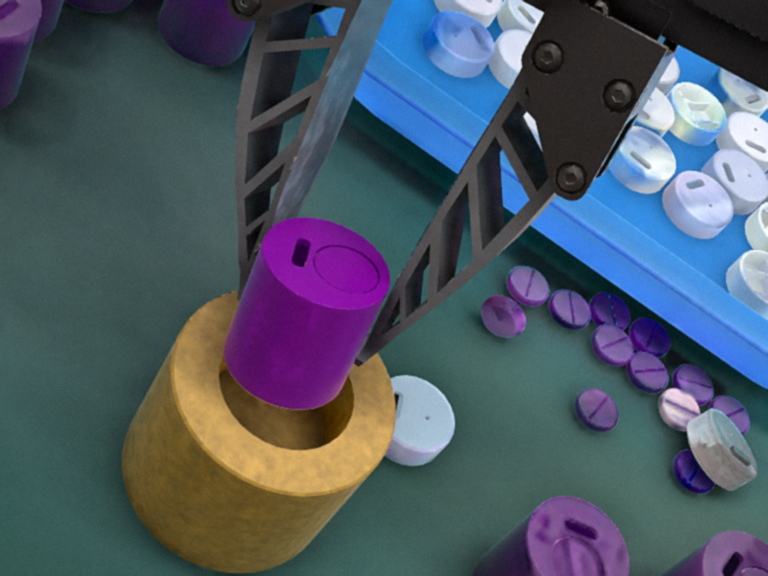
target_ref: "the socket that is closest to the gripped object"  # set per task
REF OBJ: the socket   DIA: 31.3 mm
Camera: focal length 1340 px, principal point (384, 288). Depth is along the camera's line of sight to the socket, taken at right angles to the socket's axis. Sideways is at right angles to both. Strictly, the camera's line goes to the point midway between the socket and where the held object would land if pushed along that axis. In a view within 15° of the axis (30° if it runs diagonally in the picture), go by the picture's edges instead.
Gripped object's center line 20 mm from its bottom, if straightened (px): (317, 313)
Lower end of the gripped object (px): (283, 362)
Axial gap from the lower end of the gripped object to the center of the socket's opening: 5.5 mm
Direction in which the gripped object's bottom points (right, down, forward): [-0.34, 0.72, 0.61]
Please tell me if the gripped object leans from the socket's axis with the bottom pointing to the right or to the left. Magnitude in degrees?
8° right
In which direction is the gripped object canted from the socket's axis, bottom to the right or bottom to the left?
Right
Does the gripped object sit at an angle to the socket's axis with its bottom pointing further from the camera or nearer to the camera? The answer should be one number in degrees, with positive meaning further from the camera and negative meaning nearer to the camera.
-10
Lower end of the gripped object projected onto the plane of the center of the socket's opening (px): (275, 375)
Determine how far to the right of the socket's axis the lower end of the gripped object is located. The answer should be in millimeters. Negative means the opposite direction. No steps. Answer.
-3.5
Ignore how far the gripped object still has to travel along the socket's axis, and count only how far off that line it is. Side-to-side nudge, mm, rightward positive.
3.5 mm
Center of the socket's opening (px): (287, 386)
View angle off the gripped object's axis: 48°
